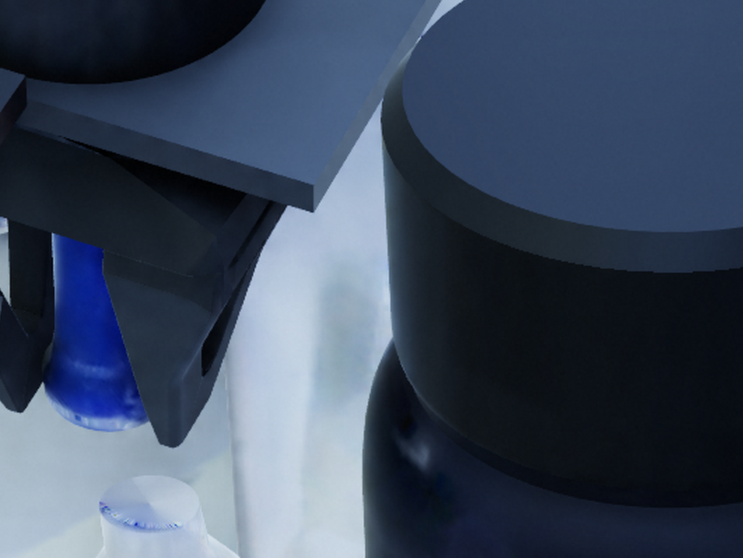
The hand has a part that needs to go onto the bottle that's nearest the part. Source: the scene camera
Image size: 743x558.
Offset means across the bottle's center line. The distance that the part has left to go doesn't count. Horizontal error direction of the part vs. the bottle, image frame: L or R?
L
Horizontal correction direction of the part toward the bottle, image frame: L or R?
R
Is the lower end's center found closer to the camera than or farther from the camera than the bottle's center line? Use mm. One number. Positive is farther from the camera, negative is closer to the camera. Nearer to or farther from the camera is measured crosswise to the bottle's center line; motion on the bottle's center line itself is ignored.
7.5
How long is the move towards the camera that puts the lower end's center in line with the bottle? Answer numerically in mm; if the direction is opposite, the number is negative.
7.5
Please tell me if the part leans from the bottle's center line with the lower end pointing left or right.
right
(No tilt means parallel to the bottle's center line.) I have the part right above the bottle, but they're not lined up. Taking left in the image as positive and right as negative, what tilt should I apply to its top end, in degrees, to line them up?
-2°
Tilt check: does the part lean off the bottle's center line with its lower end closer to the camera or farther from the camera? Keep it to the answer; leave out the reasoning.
farther
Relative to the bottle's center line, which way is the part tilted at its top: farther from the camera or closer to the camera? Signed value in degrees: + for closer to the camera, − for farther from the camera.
11
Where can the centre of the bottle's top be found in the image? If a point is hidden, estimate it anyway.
(149, 503)
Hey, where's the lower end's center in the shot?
(109, 387)
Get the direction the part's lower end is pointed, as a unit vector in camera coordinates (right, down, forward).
[0.03, 0.67, 0.74]
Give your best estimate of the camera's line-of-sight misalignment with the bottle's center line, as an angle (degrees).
53°
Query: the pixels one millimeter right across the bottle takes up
5.7
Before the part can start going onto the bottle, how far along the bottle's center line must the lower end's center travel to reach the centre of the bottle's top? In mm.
20.2 mm
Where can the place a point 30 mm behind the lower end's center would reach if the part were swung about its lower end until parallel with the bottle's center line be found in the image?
(96, 243)
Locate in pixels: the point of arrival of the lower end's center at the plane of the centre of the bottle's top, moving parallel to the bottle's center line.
(117, 480)
